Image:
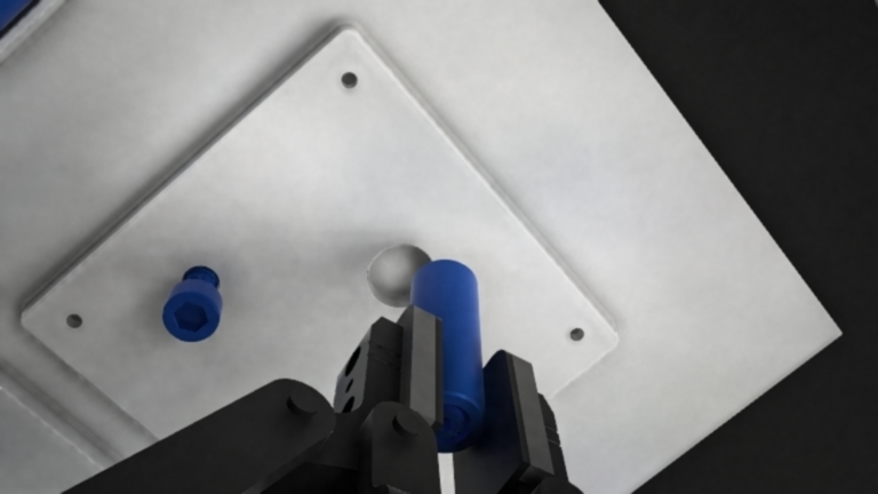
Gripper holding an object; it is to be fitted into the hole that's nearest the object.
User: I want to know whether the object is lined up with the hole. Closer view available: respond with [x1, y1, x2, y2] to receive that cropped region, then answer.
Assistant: [330, 170, 610, 450]
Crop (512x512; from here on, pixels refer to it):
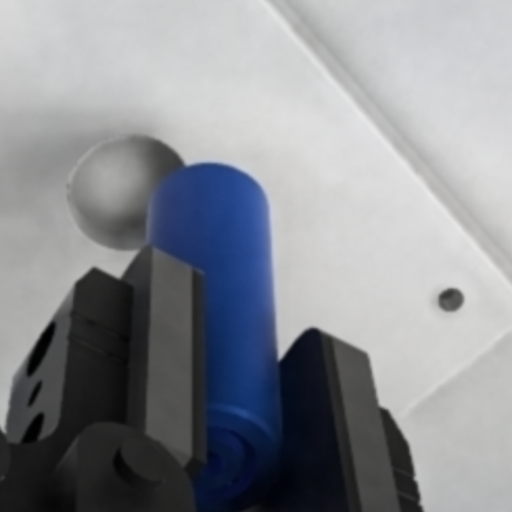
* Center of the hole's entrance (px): (129, 193)
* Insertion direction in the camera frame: [-0.12, -0.35, 0.93]
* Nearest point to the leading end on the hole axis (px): (137, 231)
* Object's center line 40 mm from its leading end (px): (208, 408)
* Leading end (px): (208, 212)
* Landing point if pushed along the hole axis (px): (197, 176)
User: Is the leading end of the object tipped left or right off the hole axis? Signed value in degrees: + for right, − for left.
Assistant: 9
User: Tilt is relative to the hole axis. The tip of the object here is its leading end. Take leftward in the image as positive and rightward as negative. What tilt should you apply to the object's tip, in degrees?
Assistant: 9°
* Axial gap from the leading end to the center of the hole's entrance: 0.0128 m
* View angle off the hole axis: 23°
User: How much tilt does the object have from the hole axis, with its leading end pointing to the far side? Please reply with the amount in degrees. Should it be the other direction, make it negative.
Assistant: -8
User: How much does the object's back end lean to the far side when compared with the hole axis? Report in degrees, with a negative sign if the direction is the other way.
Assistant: 8
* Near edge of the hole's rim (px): (113, 137)
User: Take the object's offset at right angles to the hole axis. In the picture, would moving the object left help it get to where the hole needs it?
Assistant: Yes
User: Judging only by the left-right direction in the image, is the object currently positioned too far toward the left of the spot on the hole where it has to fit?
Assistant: No
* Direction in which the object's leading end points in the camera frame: [0.01, -0.51, 0.86]
